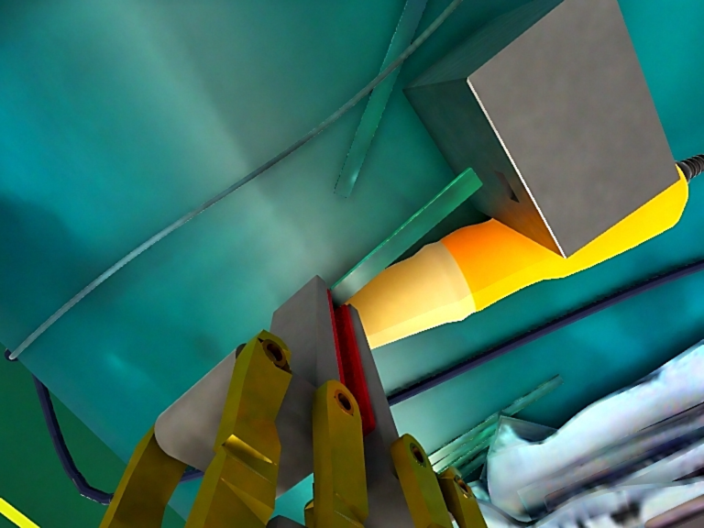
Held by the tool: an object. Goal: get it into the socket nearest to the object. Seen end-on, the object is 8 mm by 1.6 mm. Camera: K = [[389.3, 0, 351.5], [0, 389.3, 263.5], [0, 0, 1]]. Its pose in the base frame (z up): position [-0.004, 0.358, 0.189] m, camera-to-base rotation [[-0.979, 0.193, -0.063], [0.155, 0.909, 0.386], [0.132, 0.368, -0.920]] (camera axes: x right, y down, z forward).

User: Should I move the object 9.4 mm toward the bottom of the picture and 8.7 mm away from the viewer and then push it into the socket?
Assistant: Not yet. Tilt the object's tail end 4° toward the top of the picture and 4° toward the viewer, pivoting on its leading end. Roll it 5° anticlockwise, as seen from its tail end. Then make that move, and slide it straight in.

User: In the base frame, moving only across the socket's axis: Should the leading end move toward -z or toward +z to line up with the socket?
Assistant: -z

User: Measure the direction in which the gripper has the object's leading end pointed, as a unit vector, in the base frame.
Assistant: [-0.83, -0.55, 0.04]

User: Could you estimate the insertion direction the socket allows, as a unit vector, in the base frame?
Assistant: [-0.88, -0.47, 0.00]

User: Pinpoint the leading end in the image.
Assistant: (476, 175)

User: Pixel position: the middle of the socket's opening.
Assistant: (506, 186)

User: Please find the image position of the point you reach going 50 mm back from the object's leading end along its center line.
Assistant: (366, 270)

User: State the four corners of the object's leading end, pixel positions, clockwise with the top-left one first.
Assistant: (469, 166), (471, 167), (483, 184), (481, 183)

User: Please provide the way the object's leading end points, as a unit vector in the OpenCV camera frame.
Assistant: [0.74, -0.65, -0.20]

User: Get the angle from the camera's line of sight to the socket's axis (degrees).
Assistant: 74°

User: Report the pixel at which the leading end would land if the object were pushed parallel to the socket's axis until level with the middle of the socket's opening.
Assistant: (496, 160)

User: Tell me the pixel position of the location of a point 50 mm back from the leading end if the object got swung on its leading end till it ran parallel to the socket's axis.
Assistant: (358, 263)

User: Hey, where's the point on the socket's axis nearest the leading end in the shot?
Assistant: (487, 200)

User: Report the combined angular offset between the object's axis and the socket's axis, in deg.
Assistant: 6°
